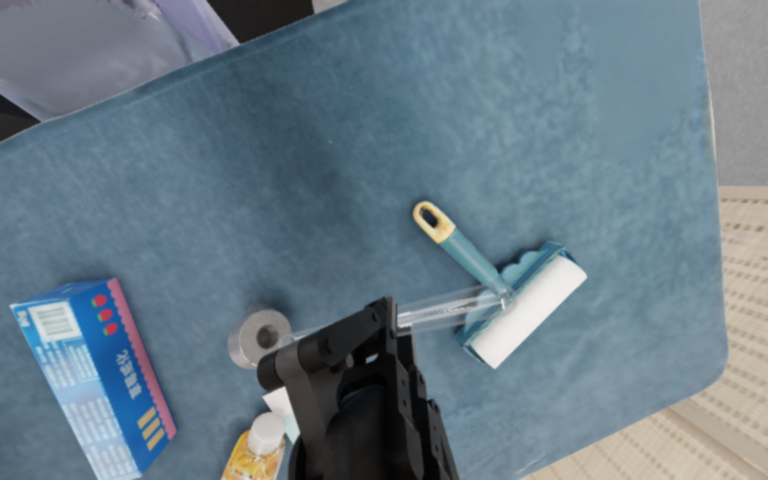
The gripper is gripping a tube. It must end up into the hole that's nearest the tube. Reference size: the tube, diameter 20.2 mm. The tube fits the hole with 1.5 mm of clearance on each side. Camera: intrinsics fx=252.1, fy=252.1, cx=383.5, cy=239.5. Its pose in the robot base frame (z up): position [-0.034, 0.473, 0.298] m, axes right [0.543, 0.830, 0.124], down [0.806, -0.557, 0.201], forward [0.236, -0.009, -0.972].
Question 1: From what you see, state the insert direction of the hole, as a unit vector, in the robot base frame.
[0.00, -0.85, -0.53]
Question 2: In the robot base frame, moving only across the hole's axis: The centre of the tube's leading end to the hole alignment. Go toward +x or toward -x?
-x
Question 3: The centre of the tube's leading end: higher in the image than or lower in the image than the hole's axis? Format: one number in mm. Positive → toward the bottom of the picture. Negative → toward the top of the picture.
14
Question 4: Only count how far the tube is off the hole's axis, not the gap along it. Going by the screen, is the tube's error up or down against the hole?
The error is down on the screen.
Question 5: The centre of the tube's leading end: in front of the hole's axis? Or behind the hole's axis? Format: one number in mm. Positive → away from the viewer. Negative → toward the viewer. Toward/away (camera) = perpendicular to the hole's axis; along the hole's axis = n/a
-1
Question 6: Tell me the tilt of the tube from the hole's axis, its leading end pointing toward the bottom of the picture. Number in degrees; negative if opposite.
-1
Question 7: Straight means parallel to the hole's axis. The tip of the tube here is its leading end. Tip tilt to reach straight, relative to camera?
5° away from the camera.
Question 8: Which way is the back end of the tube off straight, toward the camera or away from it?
Away from the camera, by 5°.
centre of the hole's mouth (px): [267, 336]
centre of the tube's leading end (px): [288, 345]
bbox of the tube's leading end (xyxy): [278, 334, 297, 357]
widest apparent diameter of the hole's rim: 25 px
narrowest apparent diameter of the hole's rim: 22 px
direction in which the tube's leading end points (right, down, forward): [-0.82, 0.34, 0.46]
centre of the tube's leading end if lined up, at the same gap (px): [286, 330]
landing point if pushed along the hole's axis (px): [269, 350]
